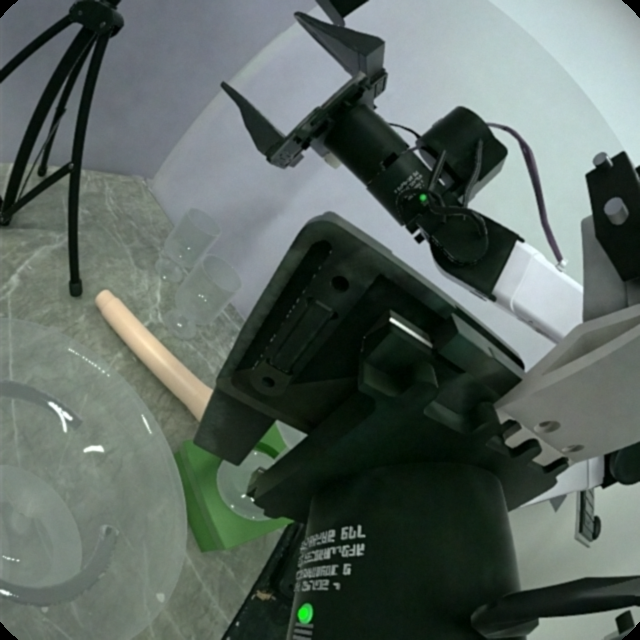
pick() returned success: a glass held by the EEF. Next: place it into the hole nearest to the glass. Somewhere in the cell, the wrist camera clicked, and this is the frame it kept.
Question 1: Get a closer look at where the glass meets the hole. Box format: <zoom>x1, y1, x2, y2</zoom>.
<zoom>190, 400, 350, 560</zoom>
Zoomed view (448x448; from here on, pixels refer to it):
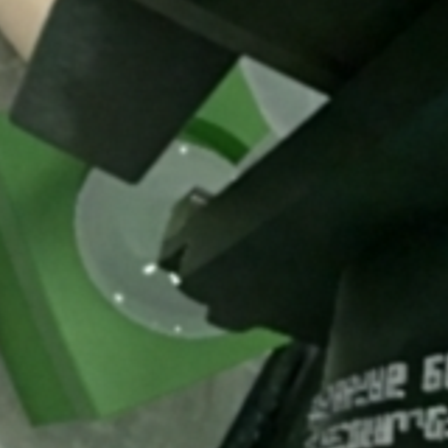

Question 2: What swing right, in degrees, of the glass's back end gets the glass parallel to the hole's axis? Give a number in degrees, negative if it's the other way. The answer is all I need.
-1

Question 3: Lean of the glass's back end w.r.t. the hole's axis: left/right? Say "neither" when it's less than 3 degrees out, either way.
neither

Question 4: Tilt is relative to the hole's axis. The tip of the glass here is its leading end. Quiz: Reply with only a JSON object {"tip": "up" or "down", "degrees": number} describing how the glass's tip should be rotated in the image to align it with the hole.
{"tip": "up", "degrees": 8}

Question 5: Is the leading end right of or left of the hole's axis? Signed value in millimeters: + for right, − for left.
-3.6

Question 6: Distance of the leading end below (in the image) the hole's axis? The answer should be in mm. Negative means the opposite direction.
12.1

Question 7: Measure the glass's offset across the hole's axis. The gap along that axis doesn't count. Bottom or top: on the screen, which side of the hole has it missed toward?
bottom

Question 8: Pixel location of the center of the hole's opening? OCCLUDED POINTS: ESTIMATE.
(184, 211)

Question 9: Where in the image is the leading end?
(178, 238)

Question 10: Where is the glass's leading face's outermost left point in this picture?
(74, 213)

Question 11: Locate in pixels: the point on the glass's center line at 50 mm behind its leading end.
(241, 178)

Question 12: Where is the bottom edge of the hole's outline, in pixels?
(174, 313)

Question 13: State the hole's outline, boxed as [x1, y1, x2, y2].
[79, 112, 282, 314]

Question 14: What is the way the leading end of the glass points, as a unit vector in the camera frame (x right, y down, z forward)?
[-0.51, 0.72, 0.48]

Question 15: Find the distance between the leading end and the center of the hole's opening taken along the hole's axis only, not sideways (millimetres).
8.2 mm

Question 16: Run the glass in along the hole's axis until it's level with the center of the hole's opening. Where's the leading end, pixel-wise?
(170, 242)

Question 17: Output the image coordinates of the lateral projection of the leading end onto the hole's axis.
(192, 205)
